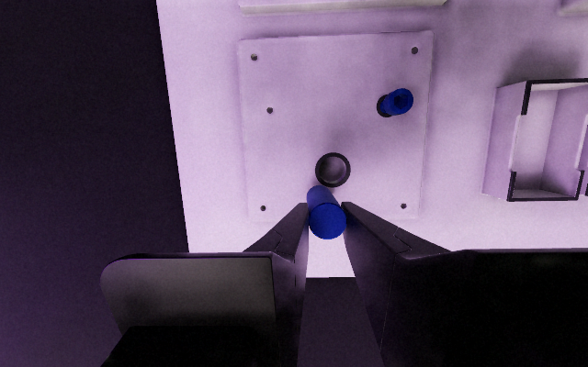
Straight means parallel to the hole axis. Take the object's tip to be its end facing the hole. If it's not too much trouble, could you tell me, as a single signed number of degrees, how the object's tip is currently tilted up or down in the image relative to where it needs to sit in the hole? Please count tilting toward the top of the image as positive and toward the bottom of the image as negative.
-4°
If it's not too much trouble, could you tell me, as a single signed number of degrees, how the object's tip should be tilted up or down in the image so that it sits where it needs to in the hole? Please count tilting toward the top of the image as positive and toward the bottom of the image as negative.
+4°
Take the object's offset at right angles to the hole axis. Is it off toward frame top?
No
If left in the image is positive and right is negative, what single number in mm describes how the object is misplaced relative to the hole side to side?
+8.4 mm
